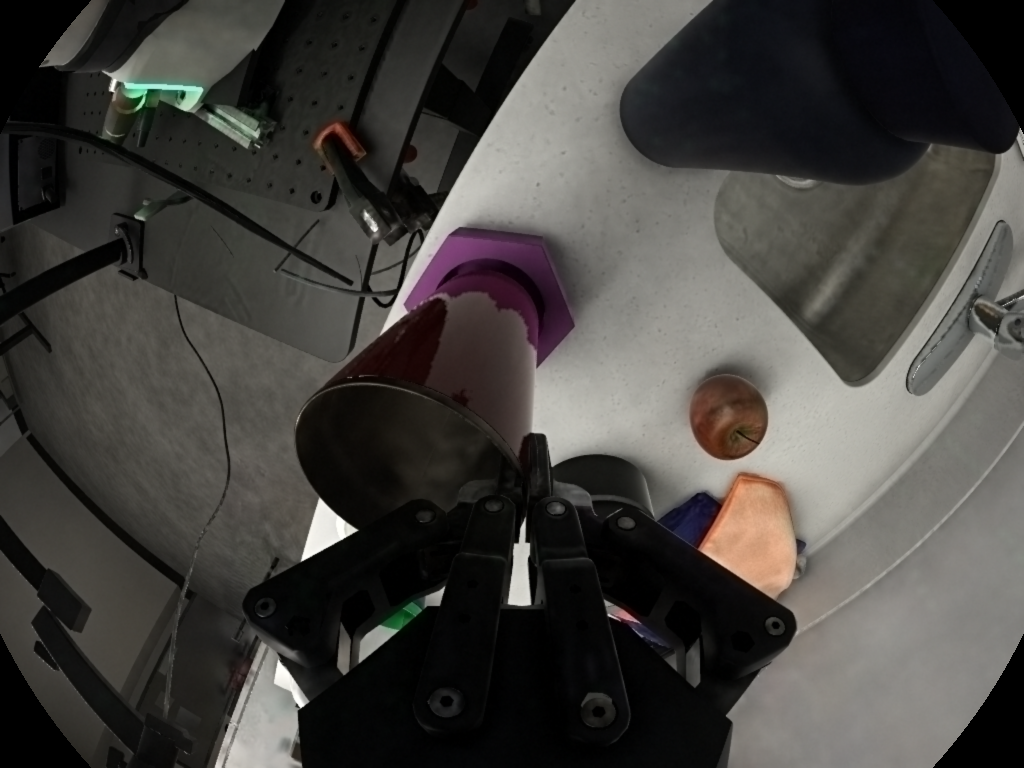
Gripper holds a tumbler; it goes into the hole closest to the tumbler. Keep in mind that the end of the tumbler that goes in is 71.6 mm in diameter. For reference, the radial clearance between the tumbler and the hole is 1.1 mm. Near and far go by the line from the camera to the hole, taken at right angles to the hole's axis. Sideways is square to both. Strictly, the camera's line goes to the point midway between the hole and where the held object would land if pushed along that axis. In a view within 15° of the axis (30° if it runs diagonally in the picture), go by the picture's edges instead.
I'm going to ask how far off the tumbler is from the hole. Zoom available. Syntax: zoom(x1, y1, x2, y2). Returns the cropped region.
zoom(320, 270, 650, 600)
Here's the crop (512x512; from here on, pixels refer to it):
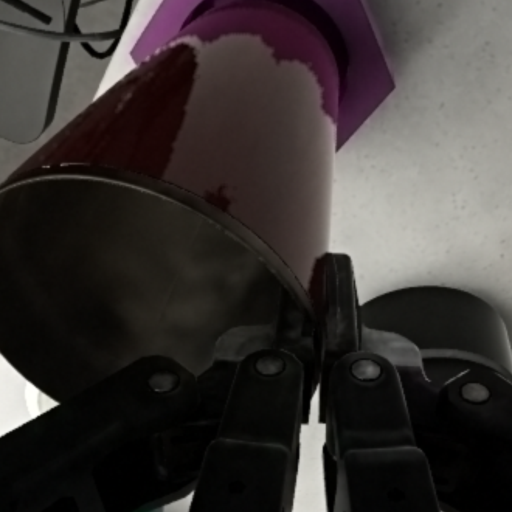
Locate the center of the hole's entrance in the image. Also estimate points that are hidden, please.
[259, 68]
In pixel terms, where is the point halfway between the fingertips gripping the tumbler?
[317, 284]
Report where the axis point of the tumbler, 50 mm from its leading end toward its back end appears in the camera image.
[224, 138]
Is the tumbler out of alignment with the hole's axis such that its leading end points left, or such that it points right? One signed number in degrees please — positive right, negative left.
3
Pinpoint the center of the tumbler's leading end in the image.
[255, 79]
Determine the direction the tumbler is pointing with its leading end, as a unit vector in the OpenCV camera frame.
[0.15, -0.54, 0.83]
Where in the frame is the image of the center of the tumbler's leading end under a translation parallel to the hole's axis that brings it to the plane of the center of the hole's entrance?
[256, 75]
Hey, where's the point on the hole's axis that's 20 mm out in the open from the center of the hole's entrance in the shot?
[252, 87]
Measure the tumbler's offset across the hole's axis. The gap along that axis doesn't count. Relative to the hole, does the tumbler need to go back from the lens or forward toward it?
Forward toward the lens, 3.4 mm.
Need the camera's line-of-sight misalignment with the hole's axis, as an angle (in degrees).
22°
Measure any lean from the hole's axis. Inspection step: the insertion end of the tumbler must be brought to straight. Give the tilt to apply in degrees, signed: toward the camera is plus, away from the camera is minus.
-3°
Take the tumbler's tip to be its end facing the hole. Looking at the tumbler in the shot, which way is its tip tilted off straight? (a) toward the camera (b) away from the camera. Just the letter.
a
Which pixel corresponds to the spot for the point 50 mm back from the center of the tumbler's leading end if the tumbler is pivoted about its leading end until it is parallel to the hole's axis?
[233, 134]
